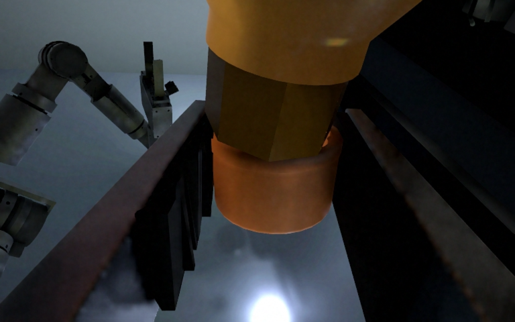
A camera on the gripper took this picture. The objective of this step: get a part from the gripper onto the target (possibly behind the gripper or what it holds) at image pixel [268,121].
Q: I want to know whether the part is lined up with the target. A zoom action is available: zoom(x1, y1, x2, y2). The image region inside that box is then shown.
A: zoom(120, 50, 360, 290)
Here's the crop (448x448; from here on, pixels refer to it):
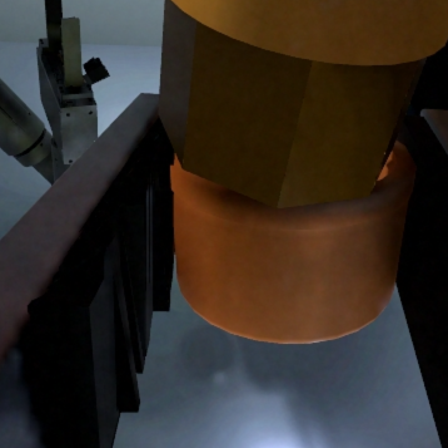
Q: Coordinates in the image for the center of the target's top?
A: (277, 132)
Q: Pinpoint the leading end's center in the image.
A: (290, 151)
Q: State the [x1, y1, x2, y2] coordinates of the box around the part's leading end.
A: [166, 116, 415, 202]
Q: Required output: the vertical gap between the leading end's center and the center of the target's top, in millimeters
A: 7.0
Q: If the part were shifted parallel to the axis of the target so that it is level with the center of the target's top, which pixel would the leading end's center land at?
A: (302, 103)
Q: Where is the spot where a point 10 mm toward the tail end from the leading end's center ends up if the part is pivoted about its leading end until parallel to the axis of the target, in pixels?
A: (275, 210)
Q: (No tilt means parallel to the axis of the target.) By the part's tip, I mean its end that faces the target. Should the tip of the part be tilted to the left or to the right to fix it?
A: The tip should be tilted to the right.
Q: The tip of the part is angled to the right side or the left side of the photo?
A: It is angled to the left side.
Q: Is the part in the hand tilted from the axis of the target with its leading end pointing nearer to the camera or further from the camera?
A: Further
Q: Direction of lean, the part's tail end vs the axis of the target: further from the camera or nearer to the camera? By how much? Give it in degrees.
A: 14 deg nearer
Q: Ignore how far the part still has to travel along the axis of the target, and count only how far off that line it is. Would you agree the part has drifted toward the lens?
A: No
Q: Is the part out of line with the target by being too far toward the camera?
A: No
